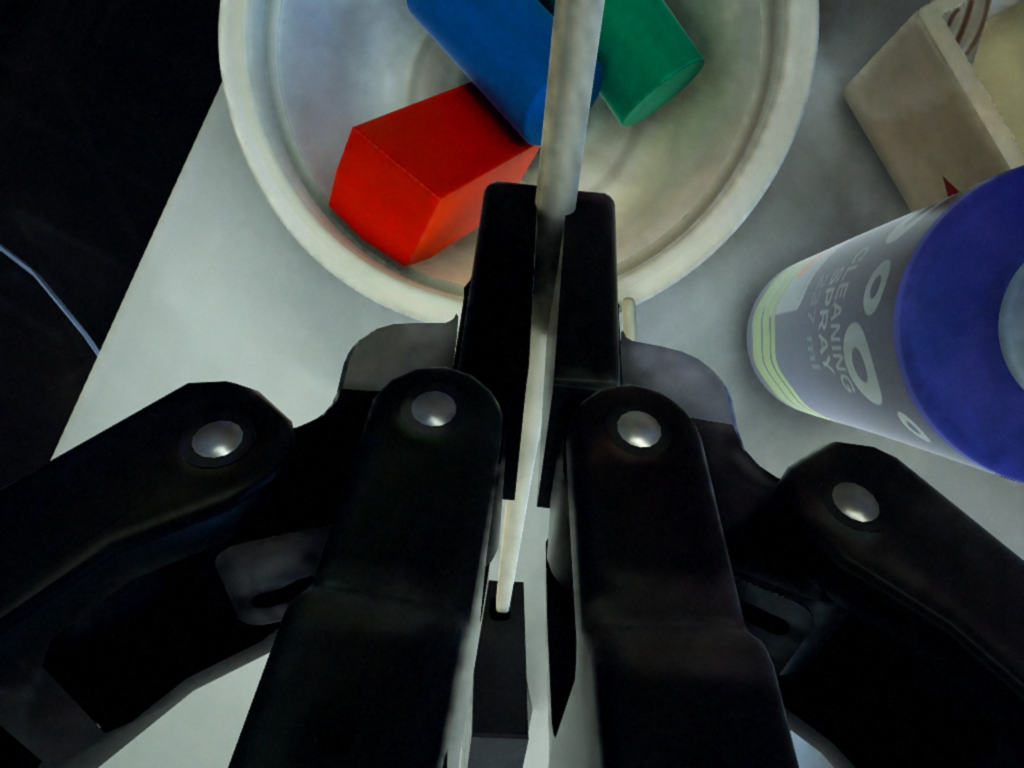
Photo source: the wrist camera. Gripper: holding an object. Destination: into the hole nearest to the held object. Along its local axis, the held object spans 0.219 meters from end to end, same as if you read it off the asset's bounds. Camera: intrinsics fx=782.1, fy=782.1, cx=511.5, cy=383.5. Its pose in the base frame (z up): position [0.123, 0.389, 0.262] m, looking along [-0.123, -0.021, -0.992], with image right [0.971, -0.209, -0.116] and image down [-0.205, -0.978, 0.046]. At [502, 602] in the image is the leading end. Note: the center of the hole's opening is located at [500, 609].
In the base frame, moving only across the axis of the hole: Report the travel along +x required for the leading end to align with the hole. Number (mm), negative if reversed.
0

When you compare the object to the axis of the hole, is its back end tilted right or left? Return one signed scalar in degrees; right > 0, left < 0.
-1

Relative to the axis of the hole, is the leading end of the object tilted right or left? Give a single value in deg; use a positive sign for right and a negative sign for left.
+1

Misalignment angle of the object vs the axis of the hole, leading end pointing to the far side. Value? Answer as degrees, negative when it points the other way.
+14

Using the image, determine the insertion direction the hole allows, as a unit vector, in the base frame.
[-0.33, -0.77, -0.55]

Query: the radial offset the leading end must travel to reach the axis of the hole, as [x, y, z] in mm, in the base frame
[-0.3, 0.3, -0.3]

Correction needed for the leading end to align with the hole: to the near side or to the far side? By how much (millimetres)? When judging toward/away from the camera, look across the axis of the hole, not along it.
0 mm
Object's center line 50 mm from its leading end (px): [515, 497]
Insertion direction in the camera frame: [-0.10, 0.79, 0.60]
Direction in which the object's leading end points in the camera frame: [-0.06, 0.63, 0.78]
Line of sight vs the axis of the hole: 37 deg
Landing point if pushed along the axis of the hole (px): [501, 610]
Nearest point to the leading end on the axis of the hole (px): [501, 600]
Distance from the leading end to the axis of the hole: 1 mm
